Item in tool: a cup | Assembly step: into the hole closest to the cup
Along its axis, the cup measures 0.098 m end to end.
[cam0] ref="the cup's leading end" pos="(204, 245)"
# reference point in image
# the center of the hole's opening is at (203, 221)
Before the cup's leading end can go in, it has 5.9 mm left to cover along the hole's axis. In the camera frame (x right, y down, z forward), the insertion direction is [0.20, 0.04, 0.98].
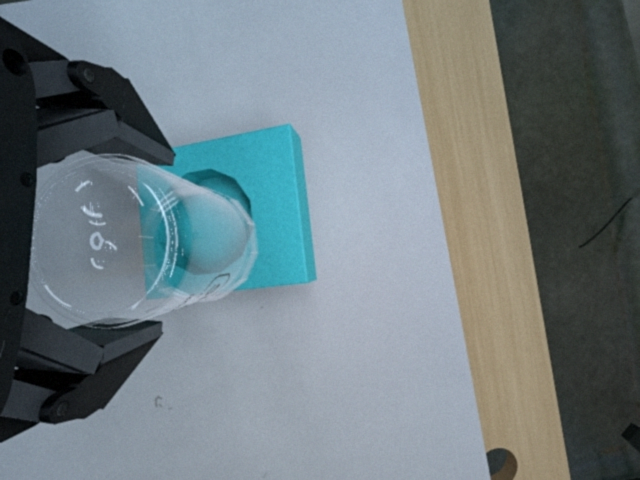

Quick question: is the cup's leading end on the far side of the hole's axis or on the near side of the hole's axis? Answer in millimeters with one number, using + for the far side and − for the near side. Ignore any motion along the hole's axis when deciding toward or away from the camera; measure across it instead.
-7
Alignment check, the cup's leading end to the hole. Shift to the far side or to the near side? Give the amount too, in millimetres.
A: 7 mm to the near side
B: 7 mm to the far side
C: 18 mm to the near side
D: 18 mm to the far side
B
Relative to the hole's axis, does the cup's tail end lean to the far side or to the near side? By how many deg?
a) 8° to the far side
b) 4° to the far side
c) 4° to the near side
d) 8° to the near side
d
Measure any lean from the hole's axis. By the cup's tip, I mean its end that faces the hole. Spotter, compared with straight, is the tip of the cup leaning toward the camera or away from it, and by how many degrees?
Away from the camera, 8°
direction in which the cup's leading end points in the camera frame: [0.07, 0.04, 1.00]
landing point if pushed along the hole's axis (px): (209, 245)
